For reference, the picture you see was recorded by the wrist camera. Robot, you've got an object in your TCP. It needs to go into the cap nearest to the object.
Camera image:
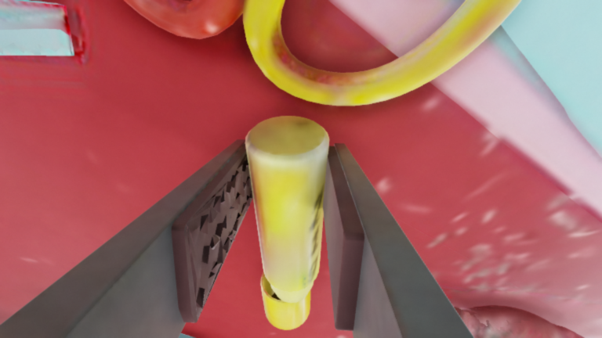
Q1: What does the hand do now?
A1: Tilt the object's tail end 3.2° further from the camera, pivoting on its leading end. Shift the object 2.9 mm to the left and 4.0 mm further from the camera. Then slide it straight in.

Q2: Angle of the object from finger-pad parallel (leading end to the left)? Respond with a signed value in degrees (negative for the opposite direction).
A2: -1.0
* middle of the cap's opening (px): [285, 279]
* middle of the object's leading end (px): [292, 284]
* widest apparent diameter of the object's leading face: 37 px
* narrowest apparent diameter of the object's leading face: 34 px
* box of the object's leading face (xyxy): [273, 268, 310, 303]
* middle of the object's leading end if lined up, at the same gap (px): [285, 277]
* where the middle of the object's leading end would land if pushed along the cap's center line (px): [292, 286]
